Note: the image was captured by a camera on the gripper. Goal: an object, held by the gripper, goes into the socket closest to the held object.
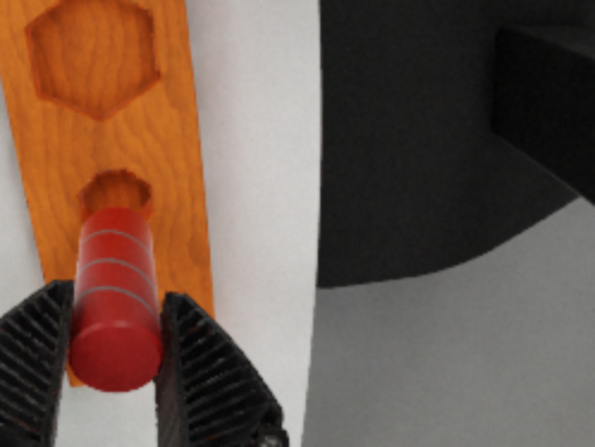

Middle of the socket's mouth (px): [116, 204]
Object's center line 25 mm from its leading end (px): [115, 277]
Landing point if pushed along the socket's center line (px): [116, 211]
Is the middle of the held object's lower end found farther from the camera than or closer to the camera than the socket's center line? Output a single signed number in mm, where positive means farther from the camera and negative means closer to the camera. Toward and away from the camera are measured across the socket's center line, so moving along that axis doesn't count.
3
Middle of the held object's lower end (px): [115, 237]
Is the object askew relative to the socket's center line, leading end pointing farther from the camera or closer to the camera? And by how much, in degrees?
1° closer
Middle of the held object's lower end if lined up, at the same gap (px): [116, 229]
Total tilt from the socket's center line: 1°
